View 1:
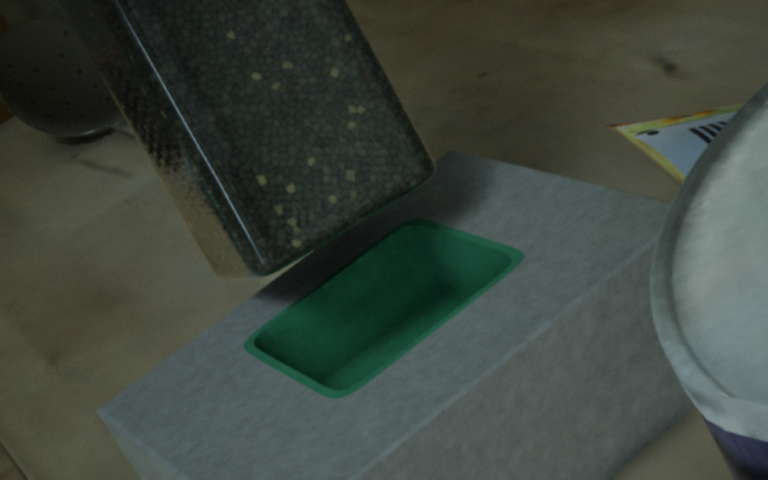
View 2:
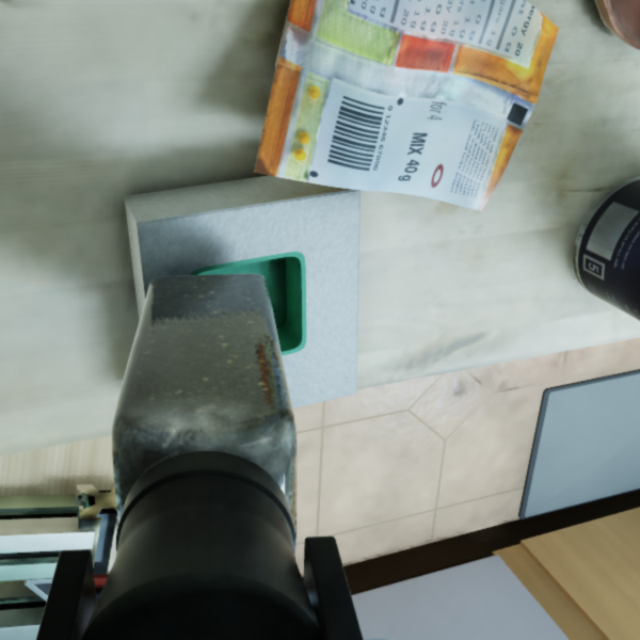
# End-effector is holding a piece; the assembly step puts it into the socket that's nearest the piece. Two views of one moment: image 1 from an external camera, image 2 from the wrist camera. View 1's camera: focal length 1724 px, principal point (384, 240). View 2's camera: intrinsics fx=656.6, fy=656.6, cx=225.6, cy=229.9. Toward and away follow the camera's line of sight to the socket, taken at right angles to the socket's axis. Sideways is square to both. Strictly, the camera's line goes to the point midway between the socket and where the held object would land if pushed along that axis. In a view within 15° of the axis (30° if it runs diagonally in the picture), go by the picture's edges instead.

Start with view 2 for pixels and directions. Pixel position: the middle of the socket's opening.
(250, 312)

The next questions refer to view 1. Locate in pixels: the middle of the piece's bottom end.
(326, 230)

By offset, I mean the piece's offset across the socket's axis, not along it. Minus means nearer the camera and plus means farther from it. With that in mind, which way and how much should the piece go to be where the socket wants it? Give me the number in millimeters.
-24 mm

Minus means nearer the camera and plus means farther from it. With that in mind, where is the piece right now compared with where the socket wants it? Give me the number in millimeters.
+24 mm

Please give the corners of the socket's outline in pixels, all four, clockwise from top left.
(245, 342), (409, 221), (521, 257), (342, 396)

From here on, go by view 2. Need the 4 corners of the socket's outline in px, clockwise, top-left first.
(191, 273), (301, 254), (302, 347), (200, 369)

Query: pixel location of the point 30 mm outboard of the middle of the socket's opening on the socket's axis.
(271, 343)

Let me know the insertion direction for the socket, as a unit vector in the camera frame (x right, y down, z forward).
[-0.28, -0.34, 0.90]

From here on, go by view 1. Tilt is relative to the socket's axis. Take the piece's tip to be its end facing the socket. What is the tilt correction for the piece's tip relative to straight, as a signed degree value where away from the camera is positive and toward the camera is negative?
+16°

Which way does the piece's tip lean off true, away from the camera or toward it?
Toward

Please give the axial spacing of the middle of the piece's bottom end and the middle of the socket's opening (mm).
13 mm

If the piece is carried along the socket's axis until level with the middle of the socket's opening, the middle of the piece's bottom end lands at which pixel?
(350, 272)

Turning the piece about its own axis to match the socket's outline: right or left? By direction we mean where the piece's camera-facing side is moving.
right

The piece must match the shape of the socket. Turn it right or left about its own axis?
right

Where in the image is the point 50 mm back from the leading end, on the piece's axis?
(225, 51)

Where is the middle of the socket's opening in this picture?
(378, 301)

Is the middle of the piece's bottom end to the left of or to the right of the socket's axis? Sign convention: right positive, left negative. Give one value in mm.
-2

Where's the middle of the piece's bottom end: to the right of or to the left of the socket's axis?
left

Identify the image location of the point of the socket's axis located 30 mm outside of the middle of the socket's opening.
(318, 198)

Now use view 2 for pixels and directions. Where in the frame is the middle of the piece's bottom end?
(209, 325)

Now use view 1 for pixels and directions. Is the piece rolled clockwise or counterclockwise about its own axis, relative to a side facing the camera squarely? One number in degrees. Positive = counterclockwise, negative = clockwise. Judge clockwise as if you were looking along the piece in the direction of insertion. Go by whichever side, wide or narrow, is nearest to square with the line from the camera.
15

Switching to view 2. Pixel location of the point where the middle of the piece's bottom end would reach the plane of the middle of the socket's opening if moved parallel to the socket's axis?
(203, 312)

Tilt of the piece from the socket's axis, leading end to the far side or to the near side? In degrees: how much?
far side, 11 degrees

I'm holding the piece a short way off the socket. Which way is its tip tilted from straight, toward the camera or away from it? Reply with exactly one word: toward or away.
away
